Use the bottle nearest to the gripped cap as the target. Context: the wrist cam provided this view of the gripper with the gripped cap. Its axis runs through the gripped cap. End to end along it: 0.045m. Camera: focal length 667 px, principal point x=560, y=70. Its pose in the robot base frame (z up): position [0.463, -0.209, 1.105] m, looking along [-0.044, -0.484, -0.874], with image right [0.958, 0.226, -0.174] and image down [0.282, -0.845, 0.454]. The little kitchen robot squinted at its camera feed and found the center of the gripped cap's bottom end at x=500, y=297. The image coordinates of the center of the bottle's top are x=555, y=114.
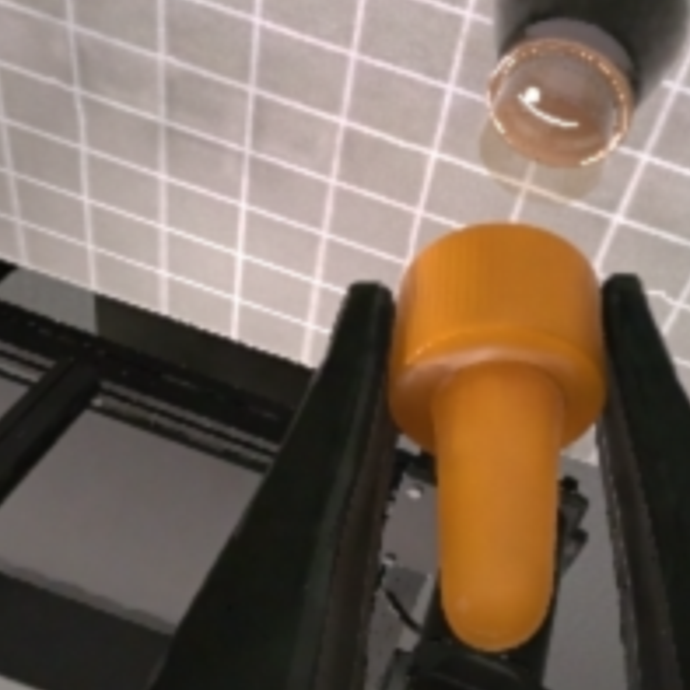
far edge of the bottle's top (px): x=539, y=161
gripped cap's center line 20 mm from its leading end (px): x=499, y=414
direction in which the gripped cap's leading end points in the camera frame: [-0.07, -0.47, 0.88]
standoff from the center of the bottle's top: 43.8 mm
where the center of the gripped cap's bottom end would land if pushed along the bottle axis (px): x=551, y=144
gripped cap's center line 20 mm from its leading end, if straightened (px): x=461, y=411
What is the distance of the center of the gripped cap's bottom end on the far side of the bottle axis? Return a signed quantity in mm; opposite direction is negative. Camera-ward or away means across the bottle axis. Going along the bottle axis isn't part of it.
+7.7
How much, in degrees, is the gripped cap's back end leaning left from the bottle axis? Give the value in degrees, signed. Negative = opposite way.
-14
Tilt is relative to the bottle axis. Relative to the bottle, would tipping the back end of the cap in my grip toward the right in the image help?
No
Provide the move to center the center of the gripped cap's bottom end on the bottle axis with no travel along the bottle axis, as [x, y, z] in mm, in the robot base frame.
[-0.9, 7.7, 0.0]
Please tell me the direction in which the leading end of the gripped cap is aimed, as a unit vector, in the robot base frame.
[-0.24, -0.05, -0.97]
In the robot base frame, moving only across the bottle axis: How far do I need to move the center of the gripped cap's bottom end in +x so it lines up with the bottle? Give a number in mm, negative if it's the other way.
-0.9
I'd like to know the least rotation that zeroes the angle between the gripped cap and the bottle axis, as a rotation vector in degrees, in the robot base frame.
[3, -14, 0]
